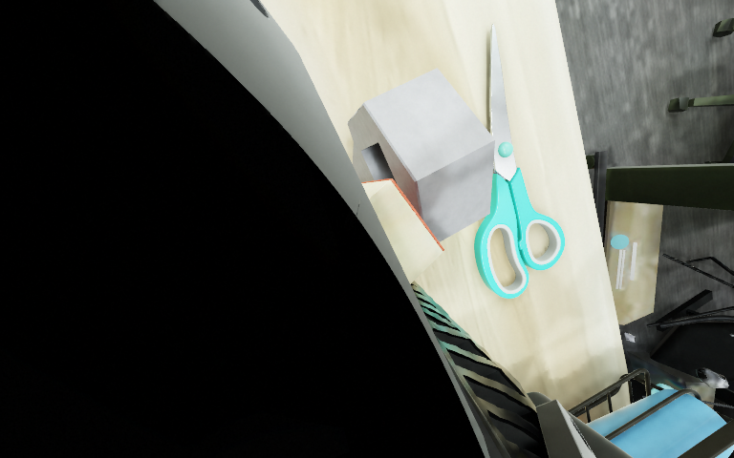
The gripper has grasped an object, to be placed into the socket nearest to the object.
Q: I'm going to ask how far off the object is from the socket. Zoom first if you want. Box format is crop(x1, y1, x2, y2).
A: crop(310, 110, 580, 380)
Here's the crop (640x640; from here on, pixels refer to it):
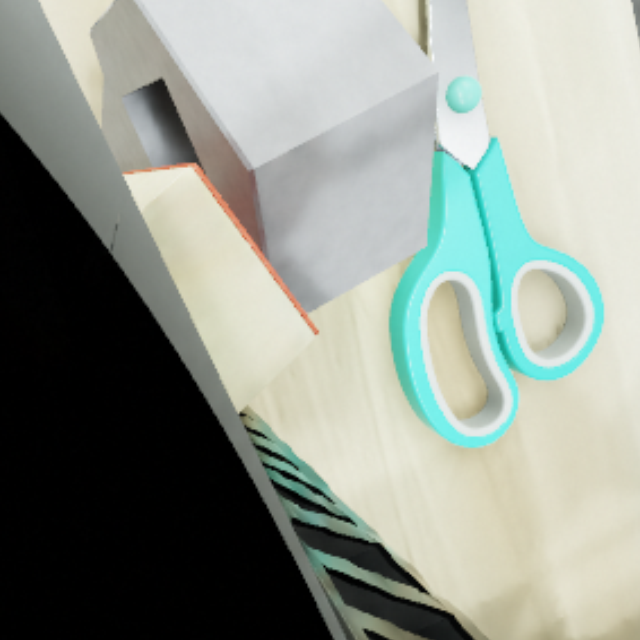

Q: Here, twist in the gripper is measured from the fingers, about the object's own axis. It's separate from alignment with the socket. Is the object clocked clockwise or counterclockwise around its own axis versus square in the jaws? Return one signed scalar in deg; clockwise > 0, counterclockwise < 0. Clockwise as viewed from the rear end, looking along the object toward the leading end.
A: 0.0

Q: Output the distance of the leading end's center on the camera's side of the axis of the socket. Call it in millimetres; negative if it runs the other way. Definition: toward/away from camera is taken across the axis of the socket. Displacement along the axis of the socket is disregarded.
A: 22.9

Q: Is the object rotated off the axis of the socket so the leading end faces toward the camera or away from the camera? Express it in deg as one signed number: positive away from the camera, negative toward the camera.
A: 3.3

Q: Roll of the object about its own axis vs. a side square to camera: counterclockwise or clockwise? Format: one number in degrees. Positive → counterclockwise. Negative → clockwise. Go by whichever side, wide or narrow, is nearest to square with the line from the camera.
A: -19.5

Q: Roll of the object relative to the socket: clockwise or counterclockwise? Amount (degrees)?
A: Clockwise, 0.4 degrees
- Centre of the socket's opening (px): (175, 169)
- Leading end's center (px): (213, 244)
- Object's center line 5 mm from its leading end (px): (188, 267)
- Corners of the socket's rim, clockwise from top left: (120, 97), (162, 77), (241, 256), (184, 236)
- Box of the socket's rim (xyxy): [120, 77, 241, 256]
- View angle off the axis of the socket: 75.2 degrees
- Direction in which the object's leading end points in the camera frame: [0.73, -0.66, 0.16]
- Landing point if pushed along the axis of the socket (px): (249, 225)
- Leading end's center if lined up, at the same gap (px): (145, 184)
